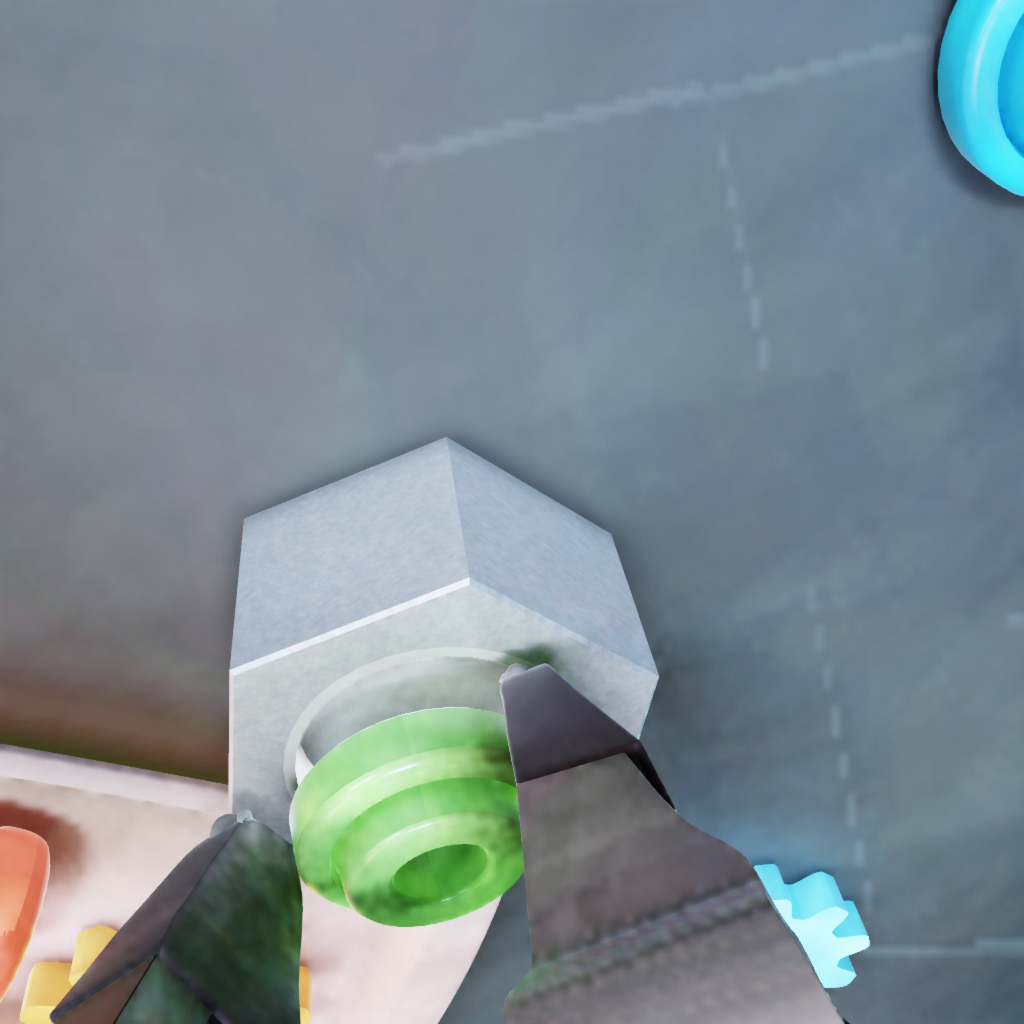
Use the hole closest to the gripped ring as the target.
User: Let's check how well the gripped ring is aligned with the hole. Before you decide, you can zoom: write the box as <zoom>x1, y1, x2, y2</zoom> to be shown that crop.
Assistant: <zoom>100, 444, 680, 1024</zoom>
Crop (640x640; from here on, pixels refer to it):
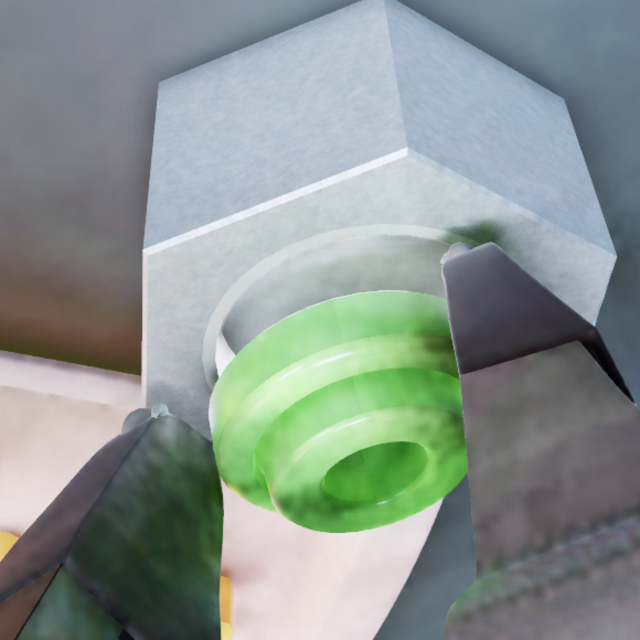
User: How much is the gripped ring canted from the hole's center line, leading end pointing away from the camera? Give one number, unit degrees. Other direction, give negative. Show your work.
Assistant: Leading end at x=351, y=380
10 mm back along its center line: x=370, y=453
If it were straight, that would be at x=357, y=451
The difference has a component of 5.2 px farther from the camera
At about 5.42 px/mm, that's 5.2 / 5.42 = 1.0 mm
Its tail end leans asin(1.0 / 10) = 6° that way, so its leading end points closer to the camera
Answer: -6
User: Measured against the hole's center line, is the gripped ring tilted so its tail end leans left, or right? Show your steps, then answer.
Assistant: Leading end at x=351, y=380
10 mm back along its center line: x=370, y=453
If it were straight, that would be at x=357, y=451
The difference has a component of 12.8 px right
At about 8.9 px/mm, that's 12.8 / 8.9 = 1.4 mm
Its tail end leans asin(1.4 / 10) = 8° that way, so its leading end points left
Answer: right
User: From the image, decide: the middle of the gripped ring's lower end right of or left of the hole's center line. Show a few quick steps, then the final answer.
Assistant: Leading end at x=351, y=380, hole at x=373, y=349
Gap along the axis ≈ 4.3 mm
Pushed straight in, it lands at x=349, y=352
Its miss has a component of 24.6 px left
Scale that way ≈ 8.23 px/mm
Offset = 24.6 / 8.23 = 3.0 mm
Answer: left
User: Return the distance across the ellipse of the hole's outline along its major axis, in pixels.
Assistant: 316 px
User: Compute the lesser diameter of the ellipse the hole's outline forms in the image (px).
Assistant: 211 px
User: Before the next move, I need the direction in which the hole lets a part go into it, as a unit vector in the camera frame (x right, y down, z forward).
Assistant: [-0.14, -0.60, 0.79]
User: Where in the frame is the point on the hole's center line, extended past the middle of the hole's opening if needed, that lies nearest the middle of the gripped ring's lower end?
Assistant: x=376, y=377
